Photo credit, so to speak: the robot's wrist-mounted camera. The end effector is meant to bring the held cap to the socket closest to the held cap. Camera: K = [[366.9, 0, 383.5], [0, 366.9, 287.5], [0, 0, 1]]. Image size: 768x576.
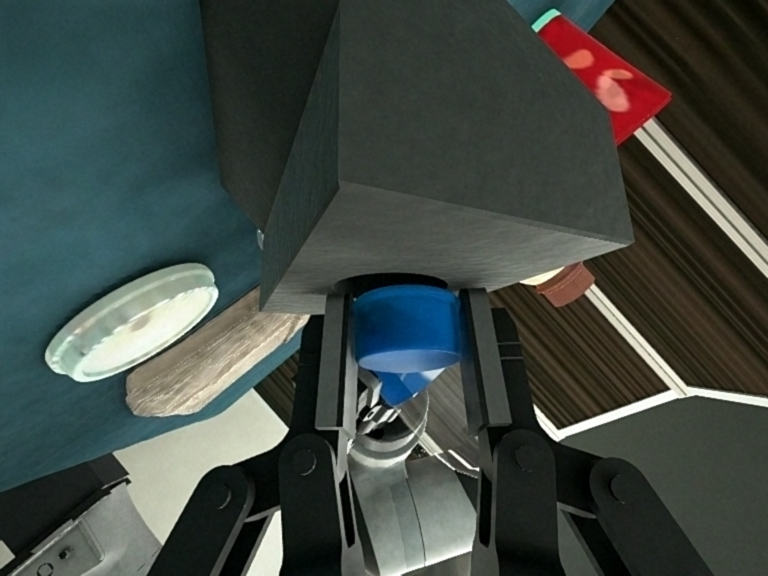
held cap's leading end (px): (406, 305)
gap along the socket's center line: 4.8 mm
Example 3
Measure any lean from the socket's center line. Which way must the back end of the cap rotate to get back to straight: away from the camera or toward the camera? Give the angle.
Away from the camera, 11.4°
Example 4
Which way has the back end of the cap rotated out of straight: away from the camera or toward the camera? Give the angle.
Toward the camera, 11.4°
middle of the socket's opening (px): (390, 288)
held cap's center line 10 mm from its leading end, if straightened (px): (407, 338)
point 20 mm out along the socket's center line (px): (391, 356)
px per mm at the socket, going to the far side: 0.8
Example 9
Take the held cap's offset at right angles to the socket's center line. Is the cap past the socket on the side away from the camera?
Yes
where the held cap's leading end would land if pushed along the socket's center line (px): (405, 289)
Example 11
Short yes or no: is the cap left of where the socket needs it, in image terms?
No
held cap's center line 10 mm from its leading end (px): (407, 336)
